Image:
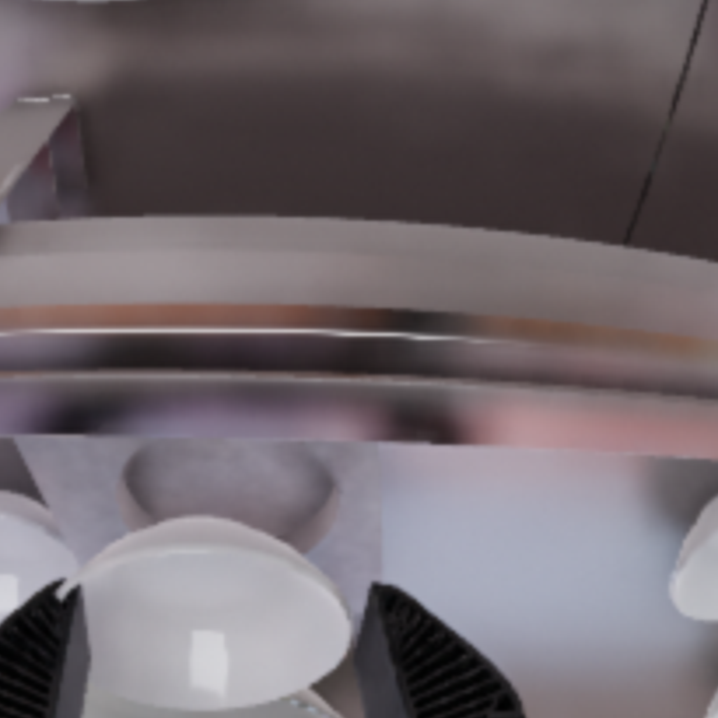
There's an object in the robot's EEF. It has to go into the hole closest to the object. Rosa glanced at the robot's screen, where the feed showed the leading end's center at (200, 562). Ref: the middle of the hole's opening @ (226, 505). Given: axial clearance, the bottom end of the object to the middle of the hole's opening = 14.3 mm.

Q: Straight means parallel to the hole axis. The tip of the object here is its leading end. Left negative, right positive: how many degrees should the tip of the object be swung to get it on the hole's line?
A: 3°
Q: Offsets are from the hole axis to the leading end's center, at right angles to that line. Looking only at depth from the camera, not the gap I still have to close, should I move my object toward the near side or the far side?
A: Toward the near side.
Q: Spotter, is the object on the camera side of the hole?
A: No
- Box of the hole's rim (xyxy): [116, 422, 338, 572]
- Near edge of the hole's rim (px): (234, 422)
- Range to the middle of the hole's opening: 19.0 cm
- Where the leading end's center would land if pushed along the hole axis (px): (204, 518)
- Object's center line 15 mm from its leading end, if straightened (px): (196, 612)
